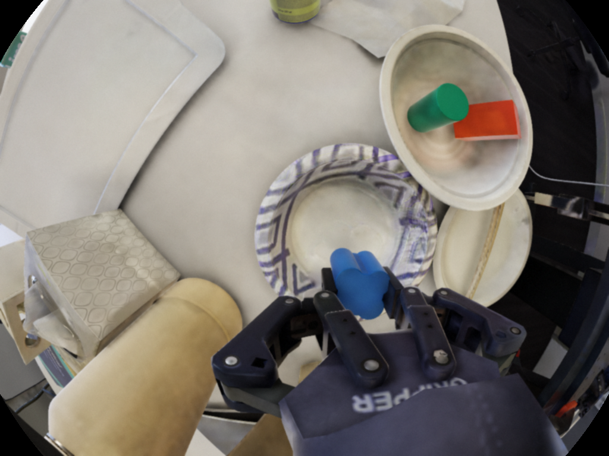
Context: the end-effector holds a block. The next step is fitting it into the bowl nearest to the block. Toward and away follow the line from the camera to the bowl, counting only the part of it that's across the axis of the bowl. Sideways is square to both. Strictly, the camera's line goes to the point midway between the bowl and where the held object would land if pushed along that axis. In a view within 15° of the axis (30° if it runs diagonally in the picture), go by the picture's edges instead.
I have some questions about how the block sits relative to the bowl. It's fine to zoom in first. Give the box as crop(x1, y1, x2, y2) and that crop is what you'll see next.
crop(190, 110, 490, 410)
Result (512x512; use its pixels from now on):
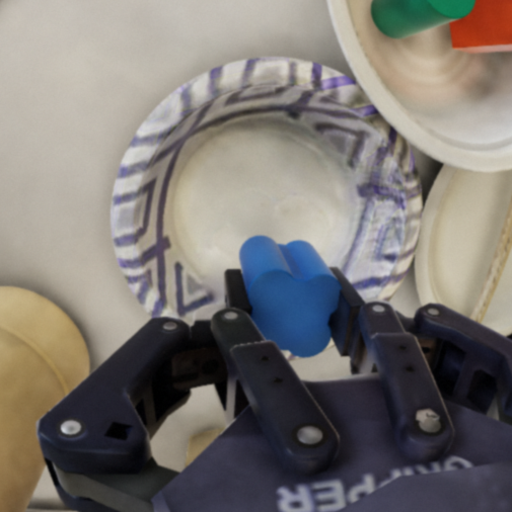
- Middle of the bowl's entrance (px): (277, 229)
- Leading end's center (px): (275, 274)
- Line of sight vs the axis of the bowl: 19 degrees
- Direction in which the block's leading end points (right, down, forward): [0.02, -0.22, 0.98]
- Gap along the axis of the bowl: 1.9 mm
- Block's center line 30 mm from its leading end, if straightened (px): (285, 304)
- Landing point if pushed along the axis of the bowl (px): (274, 273)
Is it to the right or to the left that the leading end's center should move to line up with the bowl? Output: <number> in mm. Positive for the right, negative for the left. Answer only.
9.4
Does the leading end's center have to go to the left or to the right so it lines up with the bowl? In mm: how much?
Right, 9.4 mm
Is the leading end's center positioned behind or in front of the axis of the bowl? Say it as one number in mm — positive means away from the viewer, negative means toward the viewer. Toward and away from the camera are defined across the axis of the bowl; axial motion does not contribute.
19.0
